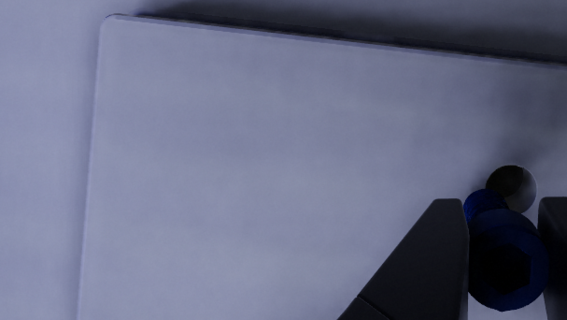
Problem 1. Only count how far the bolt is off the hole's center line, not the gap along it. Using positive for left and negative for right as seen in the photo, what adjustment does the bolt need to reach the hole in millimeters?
-5 mm

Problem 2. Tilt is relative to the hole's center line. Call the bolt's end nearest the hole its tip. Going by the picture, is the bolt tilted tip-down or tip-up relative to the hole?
tip-up

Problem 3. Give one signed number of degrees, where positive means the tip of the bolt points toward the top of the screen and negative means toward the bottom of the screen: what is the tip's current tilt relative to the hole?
3

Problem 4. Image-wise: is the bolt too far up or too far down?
Too far down

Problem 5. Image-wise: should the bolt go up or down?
Up
